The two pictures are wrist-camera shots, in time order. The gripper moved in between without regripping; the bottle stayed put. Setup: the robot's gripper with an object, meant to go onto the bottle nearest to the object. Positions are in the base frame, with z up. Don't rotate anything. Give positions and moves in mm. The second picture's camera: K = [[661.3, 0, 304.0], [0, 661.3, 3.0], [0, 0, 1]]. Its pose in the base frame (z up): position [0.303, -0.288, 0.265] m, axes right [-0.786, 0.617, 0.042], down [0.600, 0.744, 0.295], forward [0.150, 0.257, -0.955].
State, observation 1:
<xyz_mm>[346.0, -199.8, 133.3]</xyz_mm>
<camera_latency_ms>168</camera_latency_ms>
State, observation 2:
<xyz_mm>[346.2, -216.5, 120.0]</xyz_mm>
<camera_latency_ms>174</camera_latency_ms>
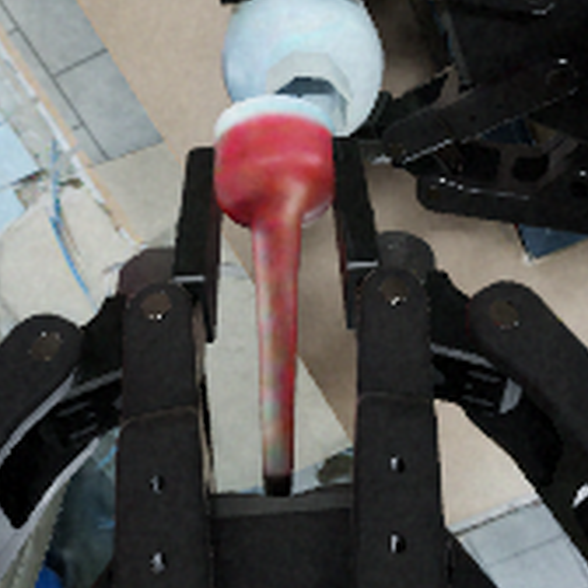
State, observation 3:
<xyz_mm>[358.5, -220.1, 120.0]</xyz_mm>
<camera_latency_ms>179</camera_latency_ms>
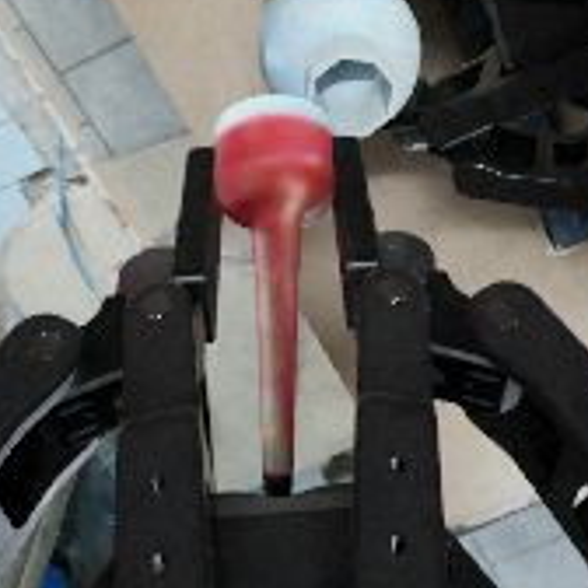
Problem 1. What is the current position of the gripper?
[358.5, -220.1, 120.0]
